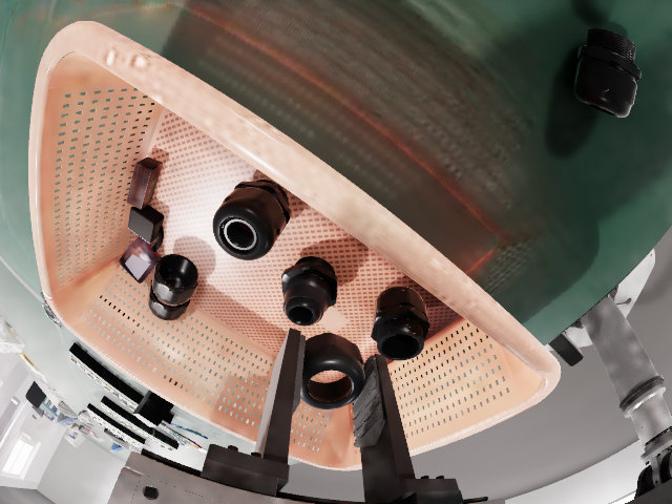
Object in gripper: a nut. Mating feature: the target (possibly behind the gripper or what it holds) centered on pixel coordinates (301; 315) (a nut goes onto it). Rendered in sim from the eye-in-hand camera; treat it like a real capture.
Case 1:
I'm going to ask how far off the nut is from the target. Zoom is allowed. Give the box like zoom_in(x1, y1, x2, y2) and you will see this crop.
zoom_in(260, 280, 410, 430)
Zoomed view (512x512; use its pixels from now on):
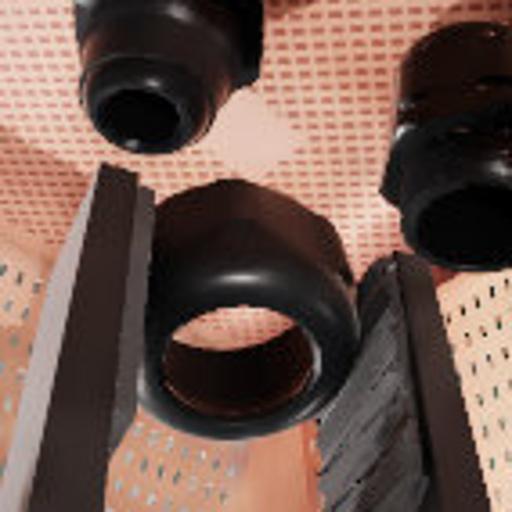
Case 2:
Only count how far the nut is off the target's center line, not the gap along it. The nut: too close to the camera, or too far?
Too far
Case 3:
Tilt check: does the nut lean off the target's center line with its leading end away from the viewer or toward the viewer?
away
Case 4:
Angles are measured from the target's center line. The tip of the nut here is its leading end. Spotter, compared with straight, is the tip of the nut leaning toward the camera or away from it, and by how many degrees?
Away from the camera, 23°
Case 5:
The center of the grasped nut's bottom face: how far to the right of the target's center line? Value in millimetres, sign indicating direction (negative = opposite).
21.5
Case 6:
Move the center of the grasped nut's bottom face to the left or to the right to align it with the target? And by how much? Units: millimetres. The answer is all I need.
21.5 mm left
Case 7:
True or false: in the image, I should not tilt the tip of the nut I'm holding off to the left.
True
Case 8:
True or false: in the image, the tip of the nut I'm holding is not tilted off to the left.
False
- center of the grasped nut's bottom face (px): (226, 273)
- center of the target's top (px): (140, 120)
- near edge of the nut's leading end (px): (245, 179)
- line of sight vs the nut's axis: 34°
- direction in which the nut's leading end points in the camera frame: [-0.10, -0.23, 0.97]
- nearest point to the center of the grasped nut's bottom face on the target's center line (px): (106, 235)
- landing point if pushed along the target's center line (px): (248, 156)
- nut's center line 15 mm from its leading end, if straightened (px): (212, 345)
